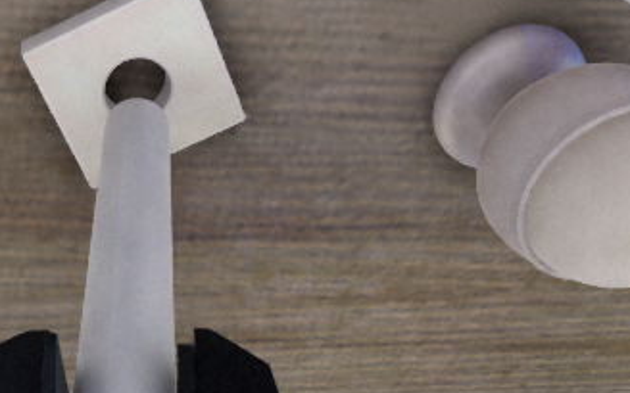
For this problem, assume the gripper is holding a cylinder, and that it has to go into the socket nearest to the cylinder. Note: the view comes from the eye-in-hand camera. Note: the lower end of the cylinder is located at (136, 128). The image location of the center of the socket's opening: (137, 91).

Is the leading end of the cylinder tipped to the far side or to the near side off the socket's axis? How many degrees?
Far side, 4°
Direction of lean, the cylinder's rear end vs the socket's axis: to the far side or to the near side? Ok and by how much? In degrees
Near side, 4°
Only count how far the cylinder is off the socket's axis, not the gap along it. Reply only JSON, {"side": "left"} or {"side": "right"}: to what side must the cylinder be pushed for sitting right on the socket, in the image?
{"side": "right"}
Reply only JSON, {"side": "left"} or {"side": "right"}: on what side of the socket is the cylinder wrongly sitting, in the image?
{"side": "left"}
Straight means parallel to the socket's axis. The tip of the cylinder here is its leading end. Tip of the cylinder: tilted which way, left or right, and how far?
9° to the right
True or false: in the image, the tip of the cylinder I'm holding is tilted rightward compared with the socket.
True
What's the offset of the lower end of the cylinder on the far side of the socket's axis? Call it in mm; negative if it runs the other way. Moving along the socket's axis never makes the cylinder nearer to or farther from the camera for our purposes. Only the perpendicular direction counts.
-4.4
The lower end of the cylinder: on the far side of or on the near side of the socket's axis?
Near side
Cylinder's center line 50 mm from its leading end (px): (128, 239)
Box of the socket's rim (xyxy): [105, 58, 170, 122]
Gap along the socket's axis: 29.0 mm
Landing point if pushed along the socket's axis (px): (121, 79)
